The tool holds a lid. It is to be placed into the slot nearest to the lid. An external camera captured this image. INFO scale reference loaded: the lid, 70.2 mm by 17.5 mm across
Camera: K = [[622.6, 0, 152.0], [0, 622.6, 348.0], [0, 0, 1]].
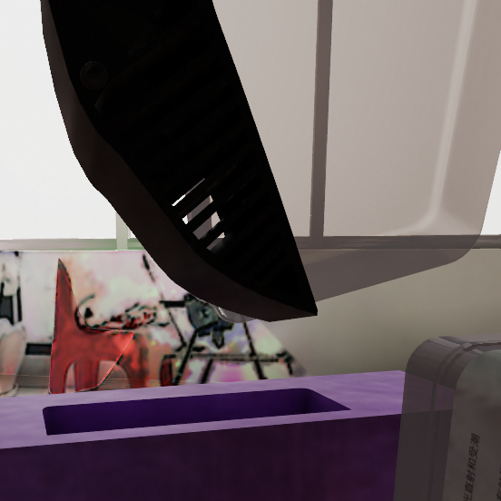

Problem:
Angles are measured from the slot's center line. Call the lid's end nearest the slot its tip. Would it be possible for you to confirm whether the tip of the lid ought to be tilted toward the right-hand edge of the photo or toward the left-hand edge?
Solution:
It ought to be tilted toward the left-hand edge.
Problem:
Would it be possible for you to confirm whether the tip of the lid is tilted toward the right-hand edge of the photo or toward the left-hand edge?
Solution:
It is tilted toward the right-hand edge.
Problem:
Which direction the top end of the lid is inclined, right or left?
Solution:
It is inclined to the left.
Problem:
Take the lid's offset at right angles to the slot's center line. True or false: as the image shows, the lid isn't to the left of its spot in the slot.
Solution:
True
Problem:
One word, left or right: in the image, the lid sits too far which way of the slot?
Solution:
right
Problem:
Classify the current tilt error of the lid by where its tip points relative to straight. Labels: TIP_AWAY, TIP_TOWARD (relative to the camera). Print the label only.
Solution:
TIP_AWAY
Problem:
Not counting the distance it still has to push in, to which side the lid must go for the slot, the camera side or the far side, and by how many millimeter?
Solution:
To the camera side, 12.4 mm.
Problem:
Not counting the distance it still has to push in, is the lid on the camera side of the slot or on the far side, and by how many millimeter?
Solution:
On the far side, 12.4 mm.
